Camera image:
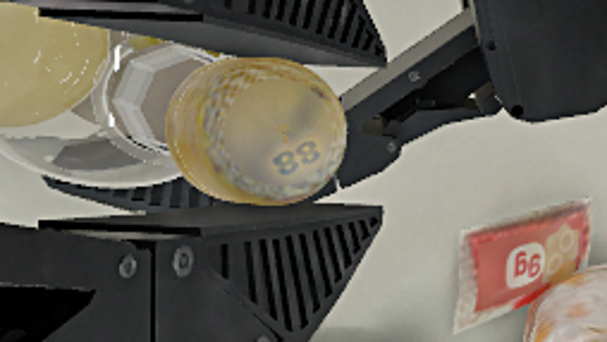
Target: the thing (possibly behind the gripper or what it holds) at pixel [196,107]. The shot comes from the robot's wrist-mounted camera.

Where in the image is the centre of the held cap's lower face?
(243, 130)
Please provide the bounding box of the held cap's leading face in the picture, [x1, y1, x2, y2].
[163, 57, 313, 201]
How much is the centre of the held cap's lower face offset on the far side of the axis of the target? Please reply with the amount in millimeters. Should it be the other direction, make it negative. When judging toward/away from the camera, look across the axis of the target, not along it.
3.6
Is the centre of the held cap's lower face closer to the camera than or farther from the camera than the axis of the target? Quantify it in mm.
3.6 mm farther
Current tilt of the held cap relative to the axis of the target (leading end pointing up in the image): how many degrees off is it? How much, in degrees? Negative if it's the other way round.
-7
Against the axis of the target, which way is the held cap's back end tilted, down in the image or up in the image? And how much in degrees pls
7° up
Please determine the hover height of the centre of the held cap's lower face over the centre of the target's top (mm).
17.5
